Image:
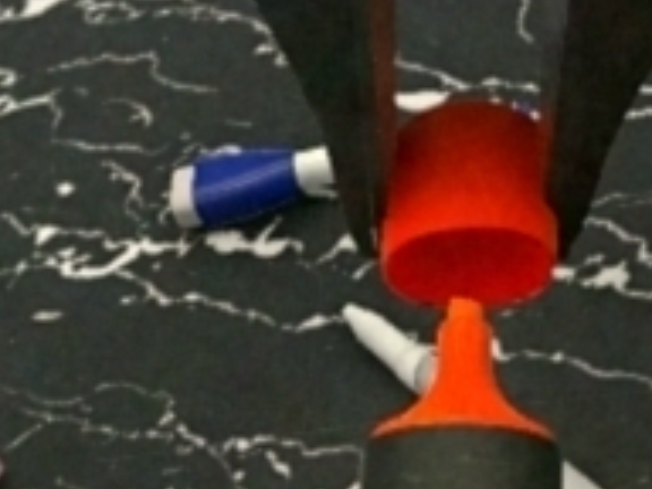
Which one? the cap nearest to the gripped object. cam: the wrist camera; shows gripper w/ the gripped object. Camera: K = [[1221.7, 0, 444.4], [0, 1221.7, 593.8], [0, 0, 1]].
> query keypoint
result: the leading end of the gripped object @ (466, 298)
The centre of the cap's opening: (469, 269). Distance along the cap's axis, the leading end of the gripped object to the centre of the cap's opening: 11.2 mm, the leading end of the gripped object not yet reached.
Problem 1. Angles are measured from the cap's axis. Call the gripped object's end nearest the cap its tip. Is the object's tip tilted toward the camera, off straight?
Yes.

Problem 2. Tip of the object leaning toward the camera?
Yes

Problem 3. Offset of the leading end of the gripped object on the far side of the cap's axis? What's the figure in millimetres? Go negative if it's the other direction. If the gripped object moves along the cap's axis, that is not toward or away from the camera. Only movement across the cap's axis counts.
-4.5

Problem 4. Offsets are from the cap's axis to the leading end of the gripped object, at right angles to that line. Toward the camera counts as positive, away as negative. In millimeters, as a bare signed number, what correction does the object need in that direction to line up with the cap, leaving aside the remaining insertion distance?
-4.5
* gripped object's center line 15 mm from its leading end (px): (463, 382)
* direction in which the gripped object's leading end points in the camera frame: [0.03, -0.90, 0.44]
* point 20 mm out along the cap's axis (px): (468, 364)
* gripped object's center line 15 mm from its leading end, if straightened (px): (465, 373)
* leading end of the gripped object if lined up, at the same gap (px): (469, 320)
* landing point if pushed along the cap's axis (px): (466, 245)
